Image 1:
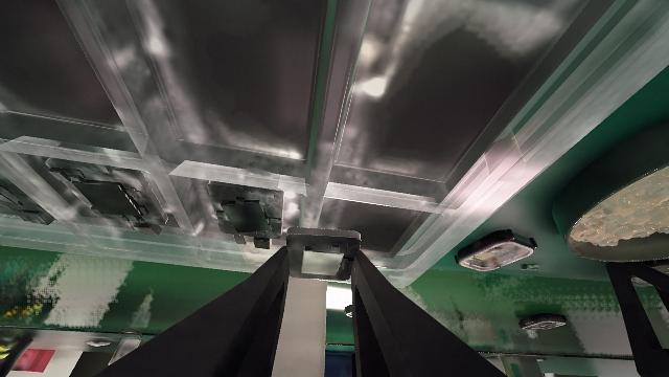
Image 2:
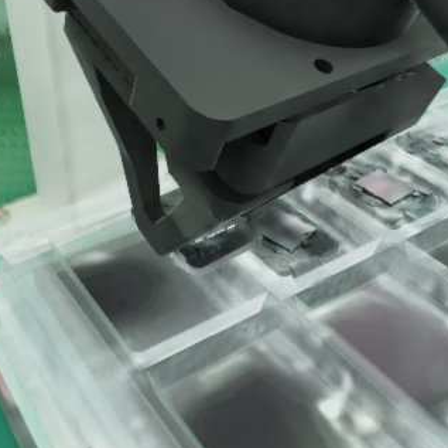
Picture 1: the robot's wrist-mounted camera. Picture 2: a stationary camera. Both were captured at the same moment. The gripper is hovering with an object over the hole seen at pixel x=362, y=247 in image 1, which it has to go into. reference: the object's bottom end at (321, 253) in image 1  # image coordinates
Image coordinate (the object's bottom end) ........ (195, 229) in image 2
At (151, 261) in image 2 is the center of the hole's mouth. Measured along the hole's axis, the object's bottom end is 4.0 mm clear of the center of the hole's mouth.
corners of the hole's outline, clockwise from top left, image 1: (324, 198), (446, 215), (386, 278), (305, 269)
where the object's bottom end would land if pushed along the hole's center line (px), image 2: (195, 238)
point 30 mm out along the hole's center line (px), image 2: (147, 181)
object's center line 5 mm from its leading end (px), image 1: (321, 264)
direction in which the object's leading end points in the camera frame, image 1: [0.02, -0.72, 0.69]

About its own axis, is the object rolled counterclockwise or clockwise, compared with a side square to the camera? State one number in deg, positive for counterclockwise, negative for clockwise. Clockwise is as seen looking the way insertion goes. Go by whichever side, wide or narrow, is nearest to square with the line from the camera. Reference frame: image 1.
-1
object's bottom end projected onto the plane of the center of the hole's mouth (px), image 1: (322, 245)
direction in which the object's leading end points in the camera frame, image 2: [-0.08, 0.84, 0.54]
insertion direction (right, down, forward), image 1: [0.03, -0.77, 0.64]

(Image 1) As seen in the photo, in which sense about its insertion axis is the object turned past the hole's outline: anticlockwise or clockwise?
anticlockwise

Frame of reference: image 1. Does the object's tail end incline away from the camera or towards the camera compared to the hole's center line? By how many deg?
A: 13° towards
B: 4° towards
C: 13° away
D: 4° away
B

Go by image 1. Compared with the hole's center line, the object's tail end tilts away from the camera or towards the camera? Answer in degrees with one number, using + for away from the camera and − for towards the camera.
-4

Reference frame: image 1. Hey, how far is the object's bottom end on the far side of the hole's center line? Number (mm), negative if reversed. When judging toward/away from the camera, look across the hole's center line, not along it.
-1

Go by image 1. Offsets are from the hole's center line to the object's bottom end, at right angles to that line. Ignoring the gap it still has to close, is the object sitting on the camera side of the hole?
Yes

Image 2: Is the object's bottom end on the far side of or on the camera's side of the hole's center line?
far side

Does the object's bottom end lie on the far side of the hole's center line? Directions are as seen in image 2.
yes

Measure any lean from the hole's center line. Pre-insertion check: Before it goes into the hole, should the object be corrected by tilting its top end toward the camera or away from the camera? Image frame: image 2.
Its top end should be tilted 3° away from the camera.

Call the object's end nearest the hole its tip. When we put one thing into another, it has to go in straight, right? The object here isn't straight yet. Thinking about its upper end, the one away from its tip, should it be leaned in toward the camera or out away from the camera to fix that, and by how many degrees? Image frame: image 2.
Out away from the camera, 3 degrees.
